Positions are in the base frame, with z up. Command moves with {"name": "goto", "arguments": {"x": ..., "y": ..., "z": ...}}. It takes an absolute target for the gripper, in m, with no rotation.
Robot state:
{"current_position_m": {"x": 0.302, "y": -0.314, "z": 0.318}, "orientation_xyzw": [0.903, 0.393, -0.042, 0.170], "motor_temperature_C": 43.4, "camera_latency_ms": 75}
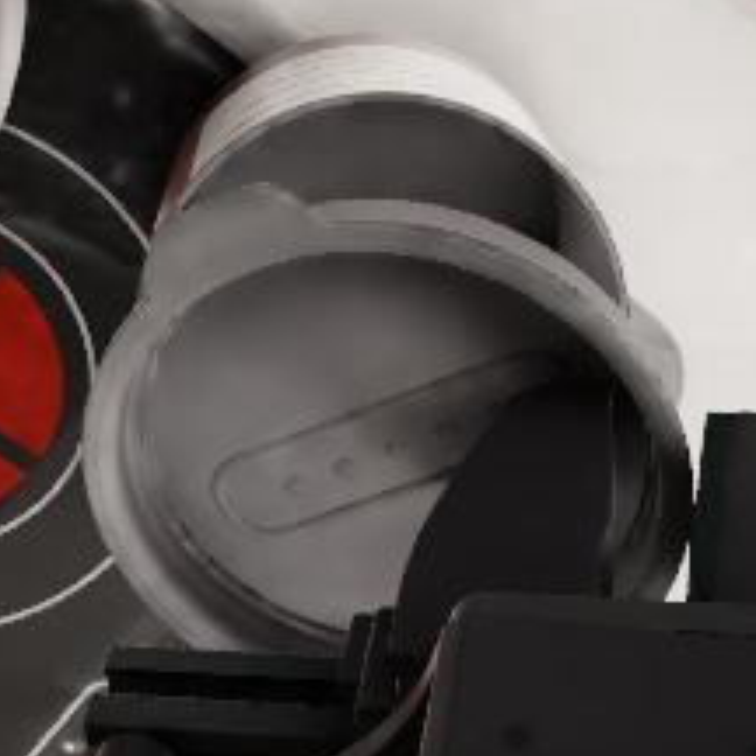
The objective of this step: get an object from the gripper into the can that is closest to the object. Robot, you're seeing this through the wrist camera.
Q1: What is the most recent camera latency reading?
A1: 75 ms
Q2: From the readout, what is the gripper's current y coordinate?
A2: -0.314 m
